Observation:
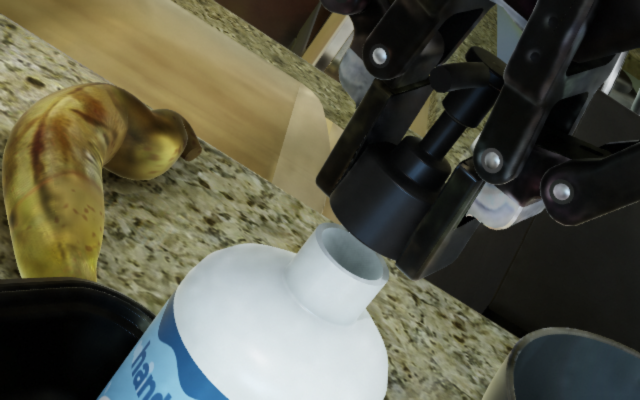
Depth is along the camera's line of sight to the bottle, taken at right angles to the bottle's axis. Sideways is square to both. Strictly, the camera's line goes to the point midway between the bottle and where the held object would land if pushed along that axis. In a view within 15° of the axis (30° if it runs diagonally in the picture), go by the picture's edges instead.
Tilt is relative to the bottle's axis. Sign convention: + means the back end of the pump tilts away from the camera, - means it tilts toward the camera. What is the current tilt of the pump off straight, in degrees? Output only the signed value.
+4
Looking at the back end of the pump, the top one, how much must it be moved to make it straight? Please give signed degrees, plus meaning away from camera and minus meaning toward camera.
-4°
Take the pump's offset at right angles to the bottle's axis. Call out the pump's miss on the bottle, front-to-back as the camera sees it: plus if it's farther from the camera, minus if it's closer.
-3 mm
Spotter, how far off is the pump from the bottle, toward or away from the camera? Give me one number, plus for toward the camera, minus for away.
+3 mm
